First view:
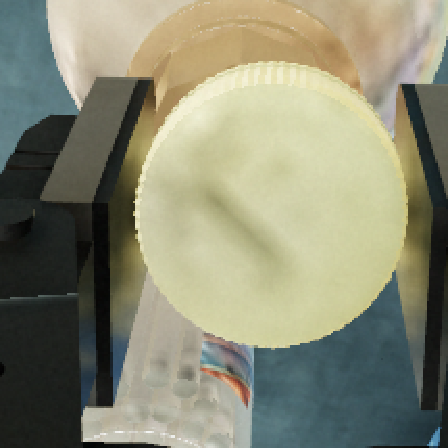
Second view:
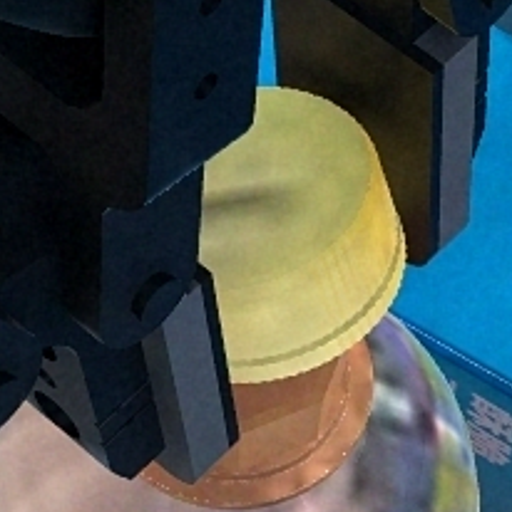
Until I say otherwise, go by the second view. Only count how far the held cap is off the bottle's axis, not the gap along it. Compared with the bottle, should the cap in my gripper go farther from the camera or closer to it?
It should go closer to the camera.
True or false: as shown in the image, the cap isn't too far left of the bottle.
True
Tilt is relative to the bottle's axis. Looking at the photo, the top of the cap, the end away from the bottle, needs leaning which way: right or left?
right
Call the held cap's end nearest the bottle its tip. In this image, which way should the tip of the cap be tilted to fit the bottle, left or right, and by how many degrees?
Left, 16 degrees
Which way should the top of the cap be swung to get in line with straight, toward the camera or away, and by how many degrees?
Toward the camera, 12°
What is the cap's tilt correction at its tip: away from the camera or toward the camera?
The tip needs 12° away from the camera.
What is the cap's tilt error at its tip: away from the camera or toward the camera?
The tip is off by 12° toward the camera.
